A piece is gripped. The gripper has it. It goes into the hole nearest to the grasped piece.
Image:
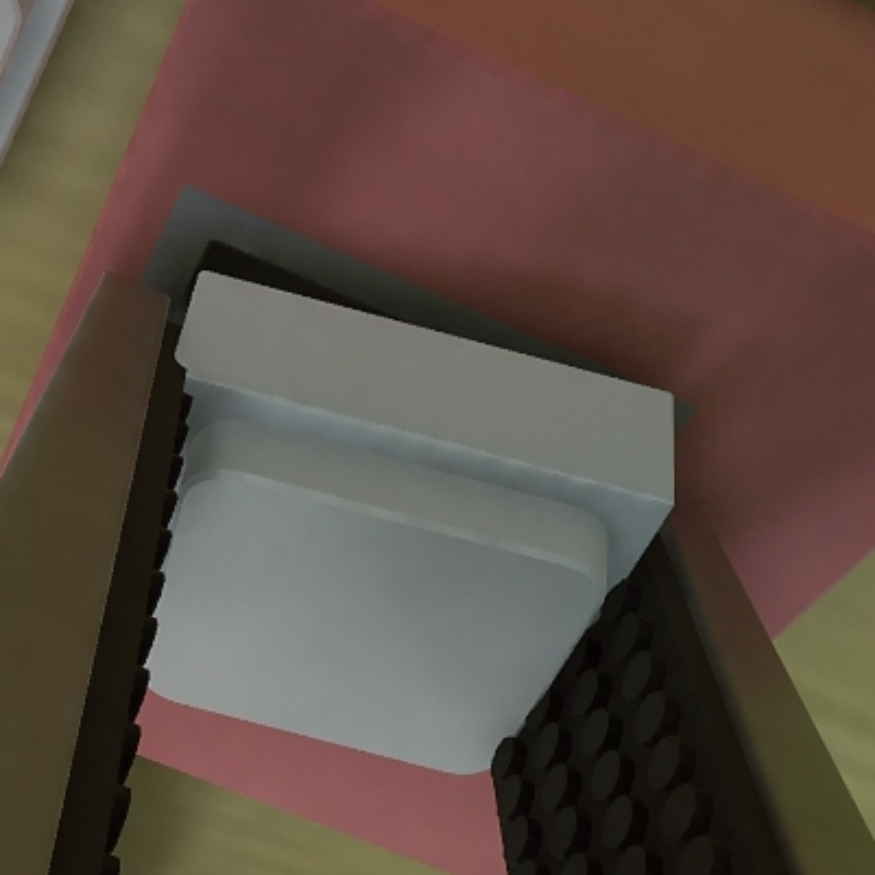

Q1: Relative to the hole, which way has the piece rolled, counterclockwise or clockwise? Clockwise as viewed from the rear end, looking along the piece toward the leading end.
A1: Counterclockwise
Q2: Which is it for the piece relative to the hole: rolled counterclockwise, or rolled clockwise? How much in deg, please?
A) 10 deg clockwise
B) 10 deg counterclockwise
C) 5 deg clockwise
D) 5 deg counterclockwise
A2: B
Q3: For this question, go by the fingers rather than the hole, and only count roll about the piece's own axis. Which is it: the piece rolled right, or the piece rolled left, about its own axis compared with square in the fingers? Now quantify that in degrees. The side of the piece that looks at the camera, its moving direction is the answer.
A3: 12 deg left
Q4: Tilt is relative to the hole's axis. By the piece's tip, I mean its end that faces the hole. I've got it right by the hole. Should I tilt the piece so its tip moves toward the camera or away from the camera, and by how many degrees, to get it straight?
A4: Tip away from the camera, 4°
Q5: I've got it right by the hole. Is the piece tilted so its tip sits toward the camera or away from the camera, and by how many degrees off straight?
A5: Tip toward the camera, 4°
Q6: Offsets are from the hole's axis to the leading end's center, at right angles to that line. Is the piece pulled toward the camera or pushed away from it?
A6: pulled
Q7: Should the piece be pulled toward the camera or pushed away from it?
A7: pushed
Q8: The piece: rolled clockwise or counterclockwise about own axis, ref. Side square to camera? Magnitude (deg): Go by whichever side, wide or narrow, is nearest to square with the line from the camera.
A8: 8 deg clockwise
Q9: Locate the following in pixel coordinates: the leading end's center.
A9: (378, 480)
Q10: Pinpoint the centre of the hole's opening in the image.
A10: (331, 475)
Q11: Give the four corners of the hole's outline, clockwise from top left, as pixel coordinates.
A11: (210, 237), (633, 420), (428, 663), (74, 521)
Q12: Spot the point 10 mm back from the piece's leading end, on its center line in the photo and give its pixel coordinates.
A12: (360, 591)
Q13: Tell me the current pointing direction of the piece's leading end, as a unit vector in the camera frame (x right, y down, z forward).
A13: [0.18, -0.73, 0.65]
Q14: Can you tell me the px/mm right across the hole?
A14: 13.2
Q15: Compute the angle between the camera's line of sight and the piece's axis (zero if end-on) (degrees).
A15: 49
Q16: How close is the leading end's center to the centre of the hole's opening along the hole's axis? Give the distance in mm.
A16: 5 mm
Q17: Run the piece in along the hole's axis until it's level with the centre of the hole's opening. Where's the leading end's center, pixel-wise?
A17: (385, 436)
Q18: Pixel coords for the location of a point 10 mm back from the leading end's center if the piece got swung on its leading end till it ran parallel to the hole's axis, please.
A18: (361, 584)
